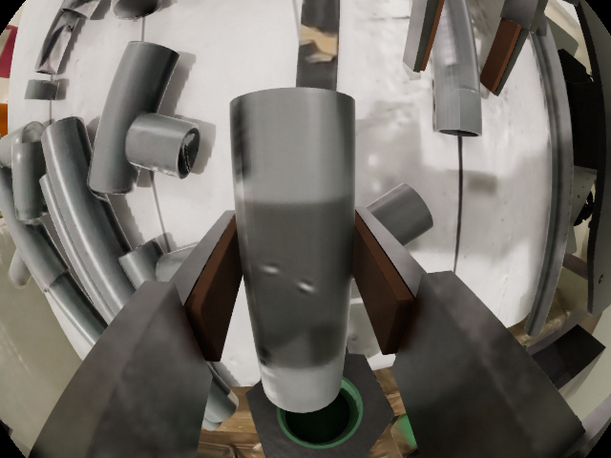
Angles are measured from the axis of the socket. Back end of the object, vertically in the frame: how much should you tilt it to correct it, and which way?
24.6°, down

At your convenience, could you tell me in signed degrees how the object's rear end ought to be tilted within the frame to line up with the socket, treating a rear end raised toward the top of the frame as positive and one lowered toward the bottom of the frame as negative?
-24.6°

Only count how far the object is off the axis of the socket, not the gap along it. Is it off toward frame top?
Yes

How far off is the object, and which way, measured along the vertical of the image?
11.4 mm toward the top

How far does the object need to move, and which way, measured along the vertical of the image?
11.4 mm toward the bottom

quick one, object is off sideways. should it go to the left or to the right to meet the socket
to the right
